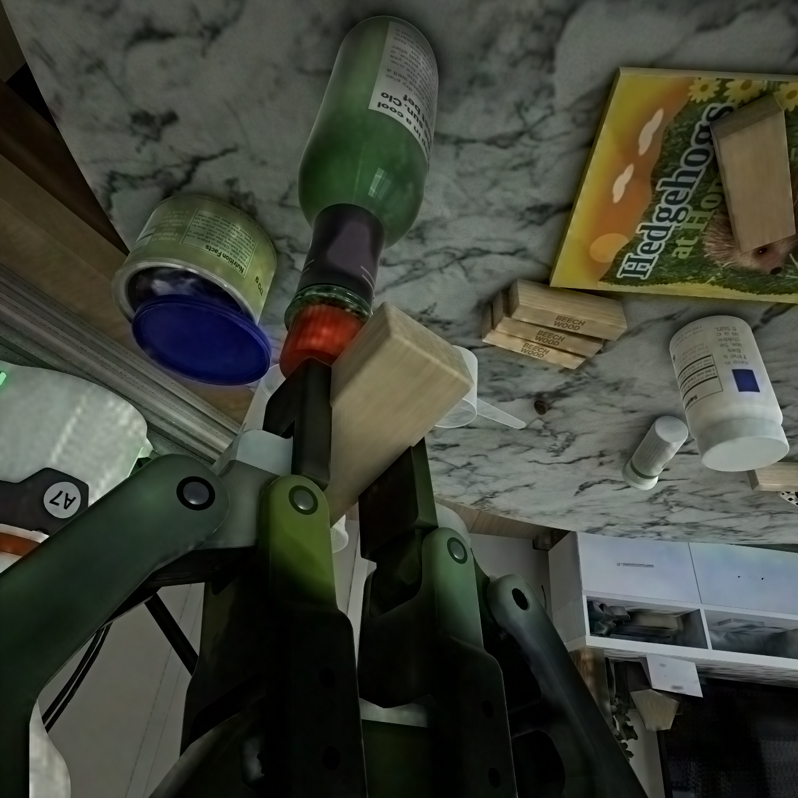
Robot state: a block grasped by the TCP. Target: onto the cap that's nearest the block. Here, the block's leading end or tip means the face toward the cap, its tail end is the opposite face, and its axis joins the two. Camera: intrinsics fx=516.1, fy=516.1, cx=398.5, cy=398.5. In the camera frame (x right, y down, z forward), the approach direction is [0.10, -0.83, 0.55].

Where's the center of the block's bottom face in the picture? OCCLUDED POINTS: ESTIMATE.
(336, 425)
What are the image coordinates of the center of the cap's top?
(318, 374)
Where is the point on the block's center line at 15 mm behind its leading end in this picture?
(338, 464)
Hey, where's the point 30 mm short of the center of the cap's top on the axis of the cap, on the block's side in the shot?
(296, 469)
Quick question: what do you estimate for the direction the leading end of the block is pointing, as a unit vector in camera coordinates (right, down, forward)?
[-0.14, -0.62, 0.77]
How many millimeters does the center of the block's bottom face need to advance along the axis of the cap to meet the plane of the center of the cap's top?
16 mm
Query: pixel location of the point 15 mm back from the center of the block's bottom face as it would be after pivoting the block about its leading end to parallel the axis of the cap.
(326, 475)
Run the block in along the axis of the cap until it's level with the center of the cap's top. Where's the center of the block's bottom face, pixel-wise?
(345, 377)
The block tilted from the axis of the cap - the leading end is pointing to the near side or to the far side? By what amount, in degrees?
far side, 21°
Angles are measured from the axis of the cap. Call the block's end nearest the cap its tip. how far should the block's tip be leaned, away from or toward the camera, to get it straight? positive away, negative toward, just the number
-21°
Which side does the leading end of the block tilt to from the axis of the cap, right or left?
left
